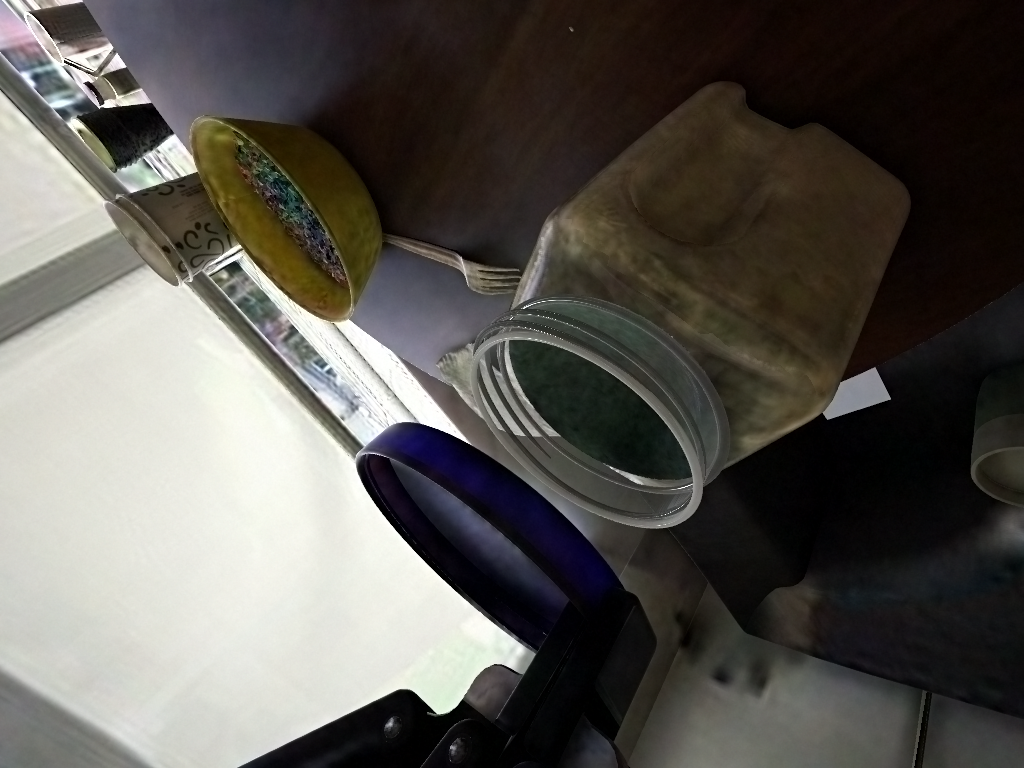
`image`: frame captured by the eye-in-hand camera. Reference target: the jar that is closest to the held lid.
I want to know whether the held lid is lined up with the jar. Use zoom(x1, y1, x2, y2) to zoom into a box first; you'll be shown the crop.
zoom(360, 170, 890, 700)
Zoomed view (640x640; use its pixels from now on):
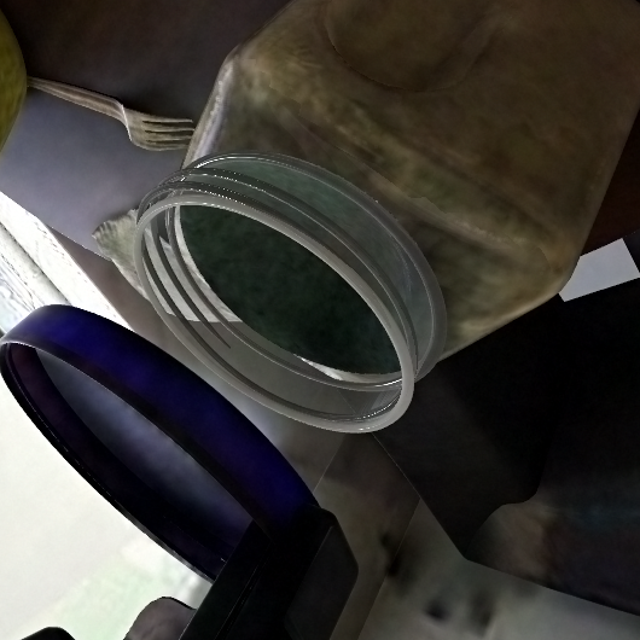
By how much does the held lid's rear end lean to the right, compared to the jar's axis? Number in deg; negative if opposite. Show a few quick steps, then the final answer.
Leading end at (167, 442)
10 mm back along its center line: (143, 472)
If it were straight, that would be at (144, 473)
The difference has a component of 0.7 px to the left
At about 3.97 px/mm, that's 0.7 / 3.97 = 0.2 mm
Its rear end leans asin(0.2 / 10) = 1° that way, so its leading end points to the right
So: -1
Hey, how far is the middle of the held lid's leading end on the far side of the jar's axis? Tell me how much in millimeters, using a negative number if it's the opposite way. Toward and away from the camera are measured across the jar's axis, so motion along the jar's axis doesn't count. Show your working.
Leading end at (167, 442), jar at (254, 327)
Gap along the axis ≈ 33.2 mm
Pushed straight on, it lands at (235, 352)
Its miss has a component of 31.0 px further from the camera
Scale that way ≈ 1.66 px/mm
Offset = 31.0 / 1.66 = 18.7 mm
So: 18.7
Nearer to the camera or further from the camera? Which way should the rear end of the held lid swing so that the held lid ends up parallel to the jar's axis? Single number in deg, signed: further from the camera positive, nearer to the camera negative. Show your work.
If it were straight, the held lid would be seen about 74° from end-on
It's seen about 74° from end-on
Its rear end leans 74 - 74 = 0°
So: 0
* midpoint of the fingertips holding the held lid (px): (317, 525)
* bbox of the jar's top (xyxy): [130, 200, 411, 434]
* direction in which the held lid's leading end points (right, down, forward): [0.60, -0.63, 0.50]
